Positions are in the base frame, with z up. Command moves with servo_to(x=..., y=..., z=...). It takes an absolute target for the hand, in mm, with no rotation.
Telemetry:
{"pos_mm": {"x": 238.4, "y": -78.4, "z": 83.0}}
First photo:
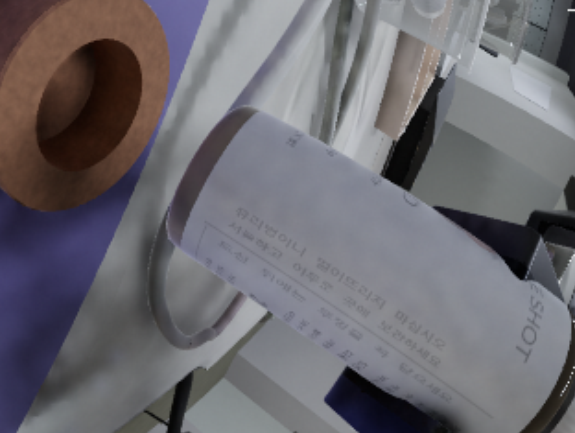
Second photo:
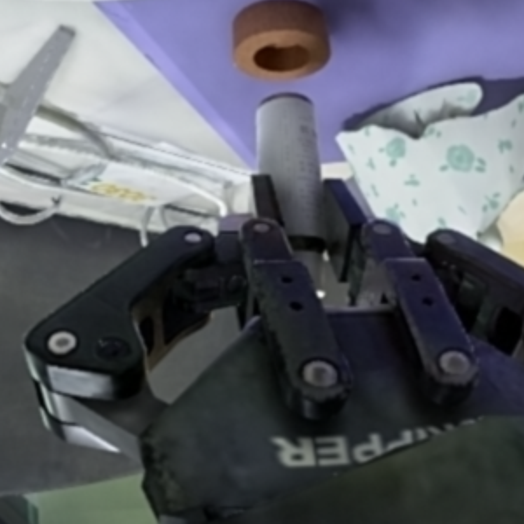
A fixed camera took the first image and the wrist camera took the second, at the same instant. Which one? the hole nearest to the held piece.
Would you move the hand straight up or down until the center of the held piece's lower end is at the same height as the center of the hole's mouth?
servo_to(x=238.4, y=-78.4, z=58.9)

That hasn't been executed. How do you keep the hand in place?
servo_to(x=238.4, y=-78.4, z=83.0)
